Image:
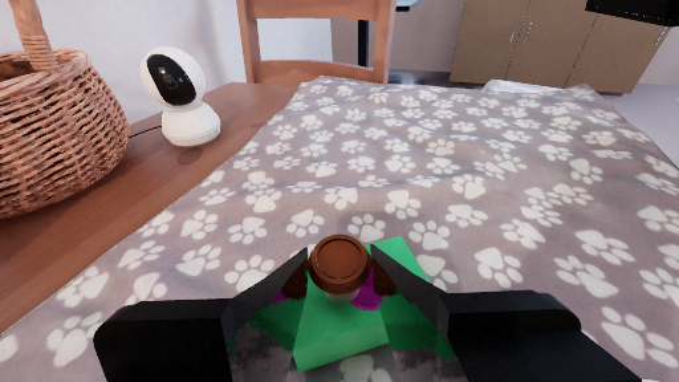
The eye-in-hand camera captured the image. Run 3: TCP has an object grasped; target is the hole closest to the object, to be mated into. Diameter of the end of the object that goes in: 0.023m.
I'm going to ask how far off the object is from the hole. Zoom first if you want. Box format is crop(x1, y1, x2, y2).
crop(250, 212, 420, 382)
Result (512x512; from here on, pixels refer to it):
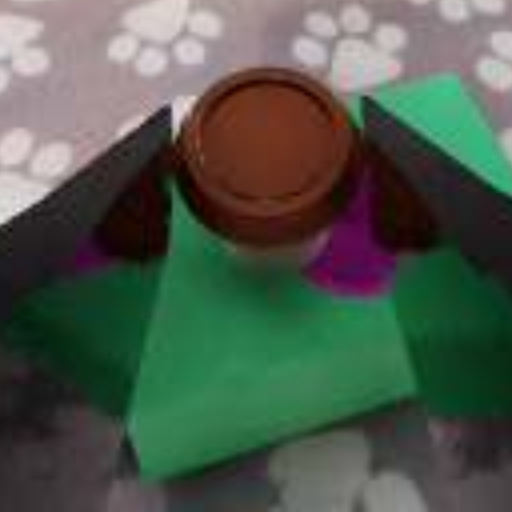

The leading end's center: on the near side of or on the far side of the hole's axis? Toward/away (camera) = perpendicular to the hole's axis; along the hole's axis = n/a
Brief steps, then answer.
Leading end at (274, 223), hole at (355, 223)
Gap along the axis ≈ 2.5 mm
Pushed straight in, it lands at (275, 231)
Its miss has a component of 8.4 px to the near side
Scale that way ≈ 4.85 px/mm
Offset = 8.4 / 4.85 = 1.7 mm
Answer: near side

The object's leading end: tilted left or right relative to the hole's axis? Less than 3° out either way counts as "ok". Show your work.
Leading end at (274, 223)
30 mm back along its center line: (267, 142)
If it were straight, that would be at (267, 119)
The difference has a component of 0.2 px right
At about 6.27 px/mm, that's 0.2 / 6.27 = 0.0 mm
Its top leans asin(0.0 / 30) = 0° that way
Answer: ok

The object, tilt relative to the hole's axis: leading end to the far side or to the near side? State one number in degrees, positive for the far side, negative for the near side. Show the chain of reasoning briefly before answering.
If it were straight, the object would be seen about 32° from end-on
It's seen about 24° from end-on
Its top leans 32 - 24 = 8° to the near side, so its leading end points to the far side
Answer: +8

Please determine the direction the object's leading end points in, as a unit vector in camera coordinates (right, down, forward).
[0.05, 0.68, 0.73]

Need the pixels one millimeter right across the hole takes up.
5.4

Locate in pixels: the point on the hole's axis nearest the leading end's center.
(356, 215)
